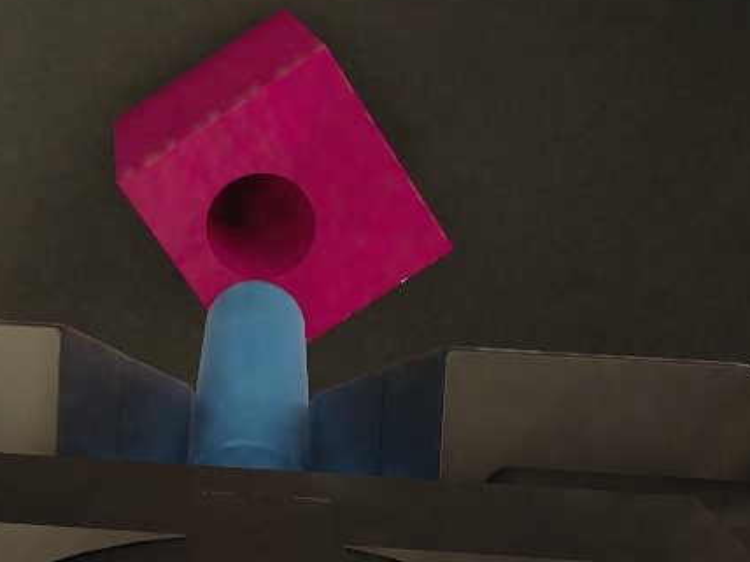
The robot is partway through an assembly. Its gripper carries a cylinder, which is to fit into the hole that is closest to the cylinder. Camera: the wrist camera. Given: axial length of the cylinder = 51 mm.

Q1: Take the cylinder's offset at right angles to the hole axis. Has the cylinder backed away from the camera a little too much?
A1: Yes
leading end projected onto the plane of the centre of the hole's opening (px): (236, 263)
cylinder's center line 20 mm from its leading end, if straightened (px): (272, 378)
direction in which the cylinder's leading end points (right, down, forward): [0.05, -0.28, 0.96]
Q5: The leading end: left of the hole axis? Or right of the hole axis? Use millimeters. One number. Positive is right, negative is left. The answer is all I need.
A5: -7
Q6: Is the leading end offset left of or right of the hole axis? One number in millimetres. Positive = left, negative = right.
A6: 7
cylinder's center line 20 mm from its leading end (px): (253, 382)
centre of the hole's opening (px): (261, 226)
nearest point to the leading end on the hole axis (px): (284, 282)
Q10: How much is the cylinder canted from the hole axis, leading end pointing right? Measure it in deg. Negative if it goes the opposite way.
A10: 8
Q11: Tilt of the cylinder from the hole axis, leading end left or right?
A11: right
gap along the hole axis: 29 mm
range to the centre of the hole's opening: 22.1 cm
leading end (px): (255, 324)
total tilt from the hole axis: 8 degrees
